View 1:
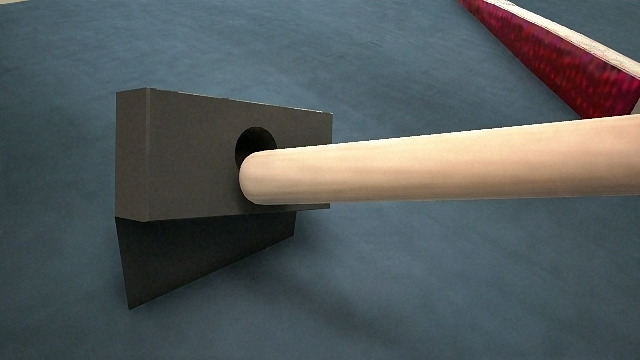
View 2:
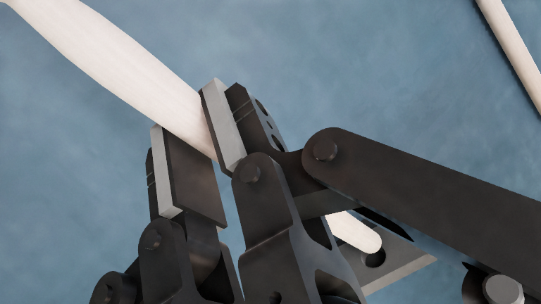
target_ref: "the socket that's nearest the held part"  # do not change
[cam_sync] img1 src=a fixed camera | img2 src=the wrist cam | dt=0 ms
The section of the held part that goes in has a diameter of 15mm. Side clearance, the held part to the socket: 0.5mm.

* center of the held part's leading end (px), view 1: [253, 178]
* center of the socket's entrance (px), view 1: [257, 154]
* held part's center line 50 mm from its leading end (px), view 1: [423, 167]
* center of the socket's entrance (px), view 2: [373, 255]
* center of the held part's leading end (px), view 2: [371, 243]
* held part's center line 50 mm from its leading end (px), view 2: [341, 221]
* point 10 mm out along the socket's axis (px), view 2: [369, 249]
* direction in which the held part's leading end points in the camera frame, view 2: [0.54, 0.42, 0.73]
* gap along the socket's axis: 2 mm
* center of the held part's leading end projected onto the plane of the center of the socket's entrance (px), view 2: [372, 244]
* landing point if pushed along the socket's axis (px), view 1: [247, 178]

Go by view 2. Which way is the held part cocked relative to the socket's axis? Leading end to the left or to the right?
right

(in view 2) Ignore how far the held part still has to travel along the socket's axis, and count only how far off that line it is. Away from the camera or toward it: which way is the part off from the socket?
away

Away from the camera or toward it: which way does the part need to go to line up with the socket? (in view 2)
toward

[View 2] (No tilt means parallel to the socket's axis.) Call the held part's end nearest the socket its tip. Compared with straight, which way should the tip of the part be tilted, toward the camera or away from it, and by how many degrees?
Toward the camera, 5°

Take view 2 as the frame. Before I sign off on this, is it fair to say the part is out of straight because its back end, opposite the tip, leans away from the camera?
No

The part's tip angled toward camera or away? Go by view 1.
toward
